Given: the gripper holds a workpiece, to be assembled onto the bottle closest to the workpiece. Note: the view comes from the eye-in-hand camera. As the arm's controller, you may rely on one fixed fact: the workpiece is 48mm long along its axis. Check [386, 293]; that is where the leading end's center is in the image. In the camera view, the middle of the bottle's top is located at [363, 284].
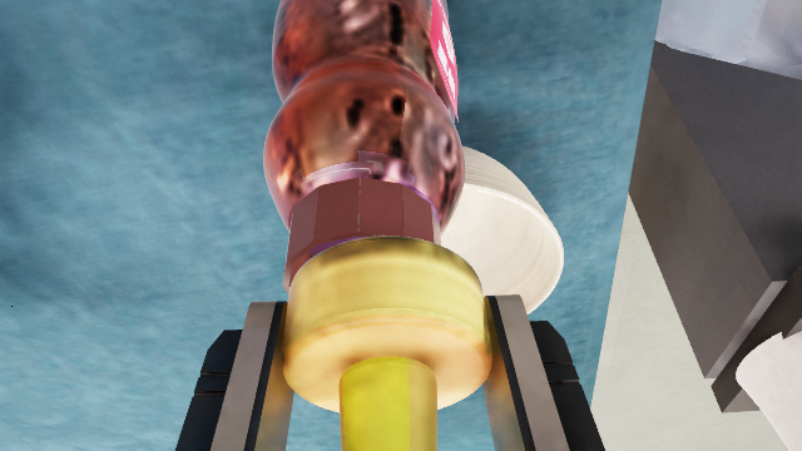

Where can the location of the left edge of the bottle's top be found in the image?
[282, 284]
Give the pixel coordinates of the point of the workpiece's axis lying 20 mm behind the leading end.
[387, 380]
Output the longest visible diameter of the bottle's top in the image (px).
161
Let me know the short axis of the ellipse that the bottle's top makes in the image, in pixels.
93
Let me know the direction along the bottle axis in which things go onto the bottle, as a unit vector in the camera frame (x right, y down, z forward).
[-0.03, -0.75, 0.66]
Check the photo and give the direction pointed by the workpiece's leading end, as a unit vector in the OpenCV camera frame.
[-0.04, -0.74, 0.67]
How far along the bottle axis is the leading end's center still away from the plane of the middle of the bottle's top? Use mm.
2.6 mm
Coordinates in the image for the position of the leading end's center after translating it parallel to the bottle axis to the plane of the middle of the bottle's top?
[385, 284]
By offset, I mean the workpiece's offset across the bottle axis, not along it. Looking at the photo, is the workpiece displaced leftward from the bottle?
No
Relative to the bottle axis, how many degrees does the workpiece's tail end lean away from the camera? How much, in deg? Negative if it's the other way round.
-1
